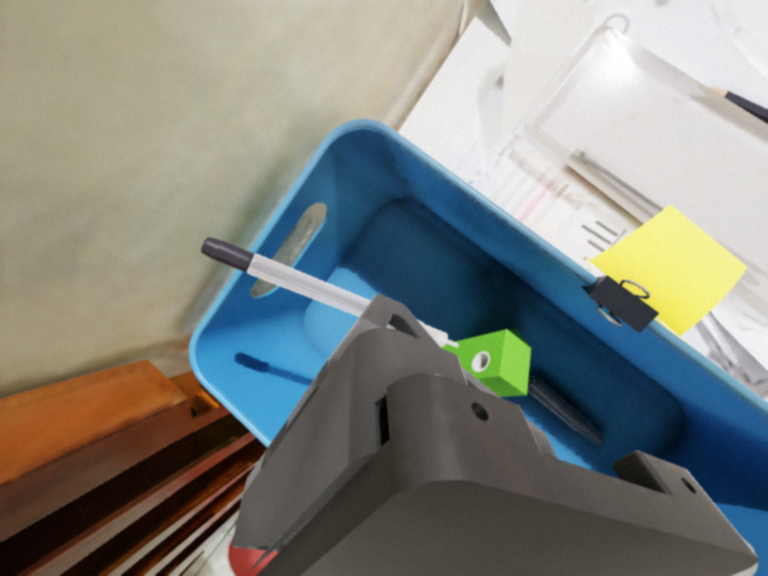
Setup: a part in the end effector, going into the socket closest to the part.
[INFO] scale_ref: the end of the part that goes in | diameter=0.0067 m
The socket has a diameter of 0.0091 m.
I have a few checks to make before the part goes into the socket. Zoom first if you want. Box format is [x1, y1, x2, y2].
[410, 300, 510, 400]
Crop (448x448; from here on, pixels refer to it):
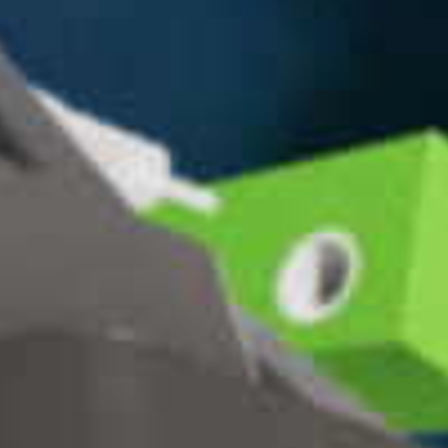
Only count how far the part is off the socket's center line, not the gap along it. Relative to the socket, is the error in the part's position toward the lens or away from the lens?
Toward the lens
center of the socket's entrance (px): [316, 275]
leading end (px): [215, 204]
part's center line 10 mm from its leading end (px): [140, 174]
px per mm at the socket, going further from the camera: 6.2
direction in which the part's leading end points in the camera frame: [0.86, 0.37, 0.35]
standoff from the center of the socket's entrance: 18 mm
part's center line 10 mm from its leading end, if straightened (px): [149, 158]
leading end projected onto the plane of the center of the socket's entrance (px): [329, 285]
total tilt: 11°
